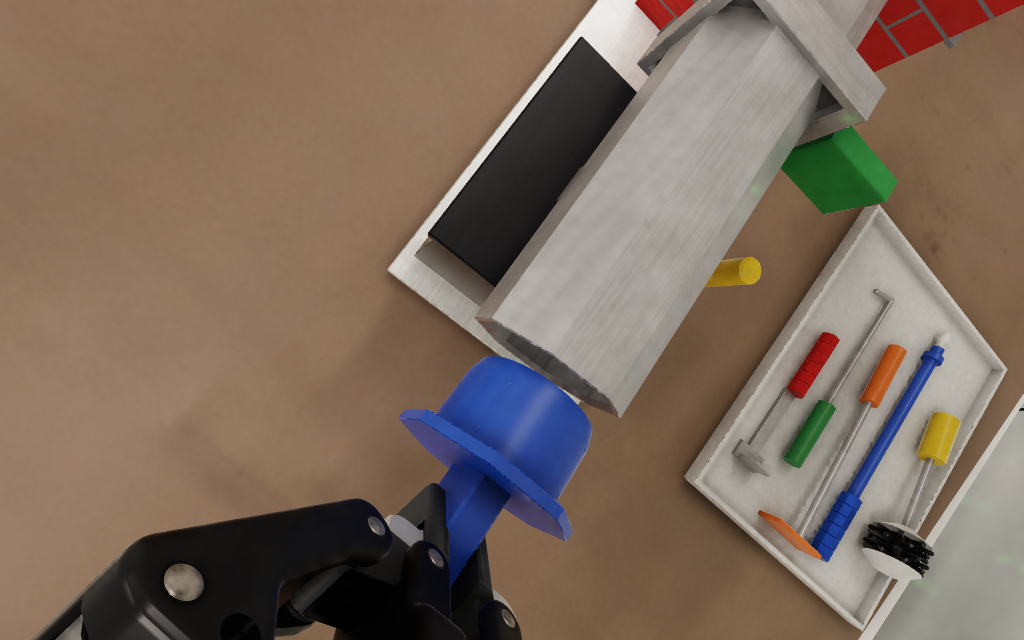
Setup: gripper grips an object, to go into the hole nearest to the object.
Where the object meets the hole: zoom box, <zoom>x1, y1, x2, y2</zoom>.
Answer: <zoom>440, 310, 720, 590</zoom>
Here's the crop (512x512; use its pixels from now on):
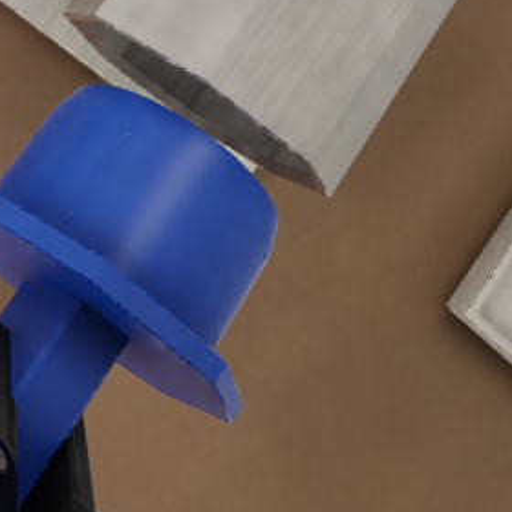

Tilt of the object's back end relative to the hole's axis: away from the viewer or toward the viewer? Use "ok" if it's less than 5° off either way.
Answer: Toward

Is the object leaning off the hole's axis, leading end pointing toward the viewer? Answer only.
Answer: No

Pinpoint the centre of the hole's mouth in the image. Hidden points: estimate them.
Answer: (192, 103)

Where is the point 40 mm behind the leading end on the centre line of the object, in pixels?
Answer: (50, 342)

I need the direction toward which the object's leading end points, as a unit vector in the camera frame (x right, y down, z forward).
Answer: [0.56, -0.73, 0.40]

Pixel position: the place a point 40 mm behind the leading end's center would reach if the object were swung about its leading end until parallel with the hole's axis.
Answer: (51, 341)

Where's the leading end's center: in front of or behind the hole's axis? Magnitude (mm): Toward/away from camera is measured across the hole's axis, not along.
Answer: Hard to tell from this view: probably between 5.0 mm in front and 7.0 mm behind. A closer look or another angle would help.

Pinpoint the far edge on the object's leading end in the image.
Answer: (154, 187)

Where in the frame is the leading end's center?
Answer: (174, 160)

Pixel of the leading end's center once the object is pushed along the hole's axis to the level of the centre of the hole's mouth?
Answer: (206, 113)

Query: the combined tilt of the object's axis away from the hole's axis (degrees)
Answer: 14°
